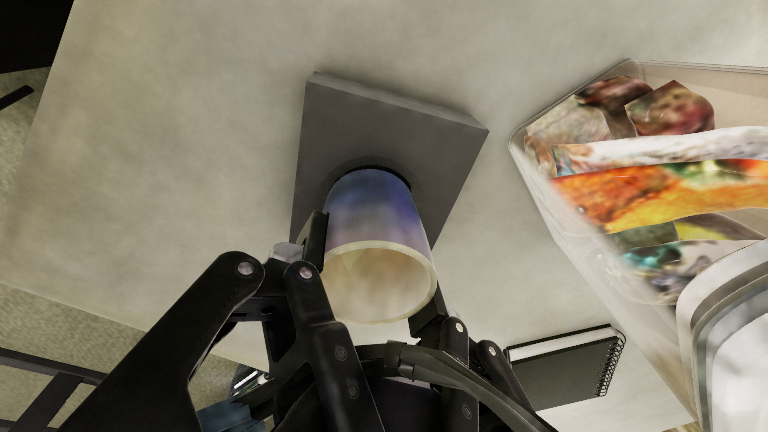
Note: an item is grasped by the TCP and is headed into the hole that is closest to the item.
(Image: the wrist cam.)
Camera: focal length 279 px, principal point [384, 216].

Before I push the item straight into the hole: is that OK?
No. Tilt the item's rear end 4° toward the camera, pivoting on its leading end. Move the item 1 mm right and 5 mm away from the camera. Then slide it straight in.
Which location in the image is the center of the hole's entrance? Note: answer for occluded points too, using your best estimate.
[371, 205]
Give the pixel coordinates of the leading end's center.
[369, 204]
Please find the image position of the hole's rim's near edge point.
[368, 165]
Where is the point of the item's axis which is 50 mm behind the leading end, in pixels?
[371, 263]
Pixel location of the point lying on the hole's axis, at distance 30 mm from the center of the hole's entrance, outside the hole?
[373, 233]
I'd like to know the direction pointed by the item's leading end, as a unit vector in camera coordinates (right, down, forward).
[-0.05, -0.63, 0.78]
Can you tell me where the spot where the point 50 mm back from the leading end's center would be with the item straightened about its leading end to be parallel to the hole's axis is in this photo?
[373, 259]
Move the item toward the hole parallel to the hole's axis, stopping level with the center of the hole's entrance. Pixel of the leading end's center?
[369, 199]
